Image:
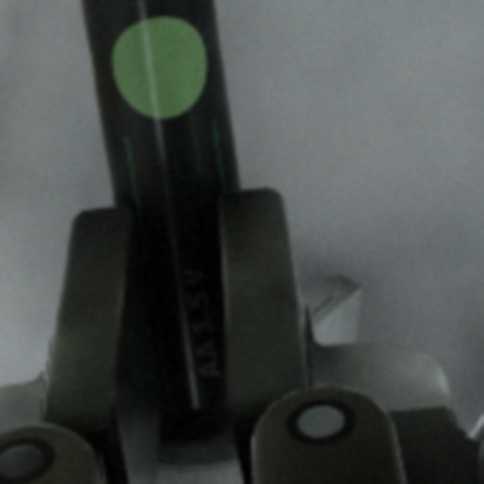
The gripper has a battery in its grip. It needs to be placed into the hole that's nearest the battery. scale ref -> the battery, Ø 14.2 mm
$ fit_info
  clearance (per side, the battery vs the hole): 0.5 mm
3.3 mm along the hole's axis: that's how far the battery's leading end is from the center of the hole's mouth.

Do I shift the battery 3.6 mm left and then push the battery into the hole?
No. Swing the battery's tail end 12.6° right and 4.1° to the far side, pivoting on its leading end. Then make that move, and guide it straight in.
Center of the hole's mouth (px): [172, 407]
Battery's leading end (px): [206, 382]
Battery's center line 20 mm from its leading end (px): [182, 224]
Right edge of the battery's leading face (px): [267, 376]
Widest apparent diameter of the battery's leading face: 124 px
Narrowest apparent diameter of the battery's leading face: 65 px
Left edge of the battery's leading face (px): [145, 388]
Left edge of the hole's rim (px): [107, 400]
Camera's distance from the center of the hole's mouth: 18.3 cm
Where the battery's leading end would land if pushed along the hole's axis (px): [203, 408]
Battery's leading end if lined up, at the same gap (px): [175, 380]
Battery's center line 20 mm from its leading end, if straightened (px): [221, 218]
